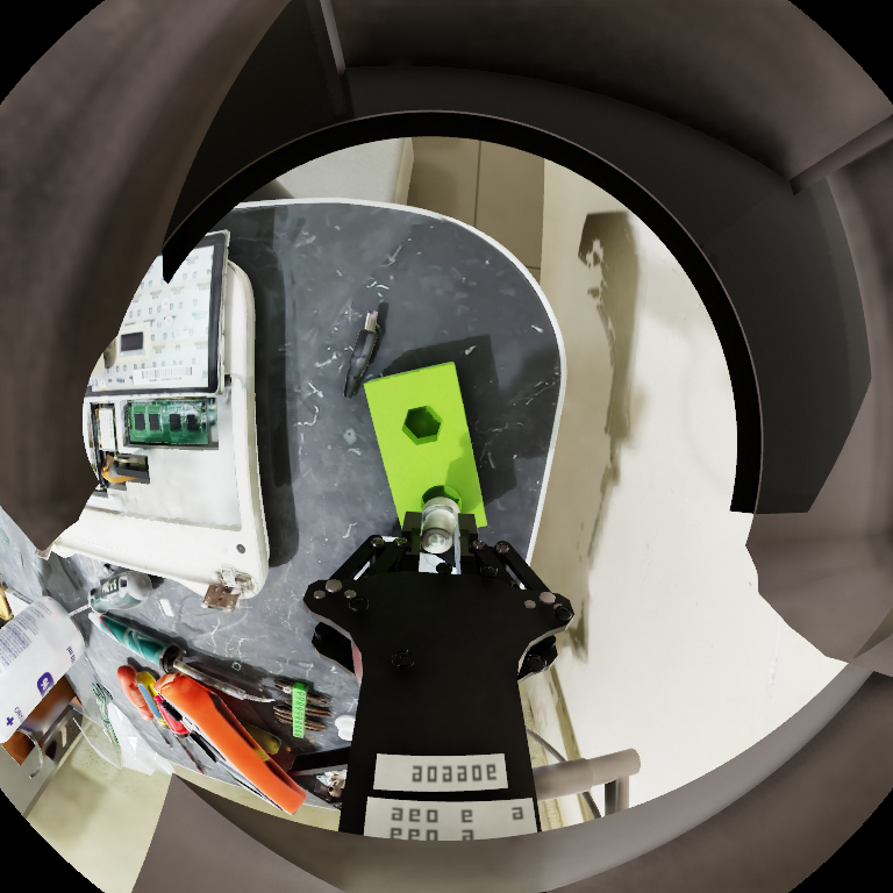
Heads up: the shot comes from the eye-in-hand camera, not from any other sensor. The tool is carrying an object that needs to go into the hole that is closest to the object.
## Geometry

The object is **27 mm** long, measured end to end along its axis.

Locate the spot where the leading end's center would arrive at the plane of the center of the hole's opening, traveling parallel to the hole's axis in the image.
(440, 507)
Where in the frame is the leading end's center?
(440, 512)
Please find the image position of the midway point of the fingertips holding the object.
(439, 523)
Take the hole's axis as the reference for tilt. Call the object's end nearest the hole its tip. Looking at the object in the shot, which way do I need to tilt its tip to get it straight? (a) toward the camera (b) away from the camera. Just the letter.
b
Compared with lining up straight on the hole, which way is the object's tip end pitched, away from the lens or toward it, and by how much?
Toward the lens, 10°
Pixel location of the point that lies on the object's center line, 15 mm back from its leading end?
(440, 529)
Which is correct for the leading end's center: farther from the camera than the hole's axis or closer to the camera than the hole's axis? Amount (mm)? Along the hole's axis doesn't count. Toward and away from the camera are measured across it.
1.6 mm farther
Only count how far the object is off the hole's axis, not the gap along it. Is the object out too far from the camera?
Yes
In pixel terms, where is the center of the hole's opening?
(441, 504)
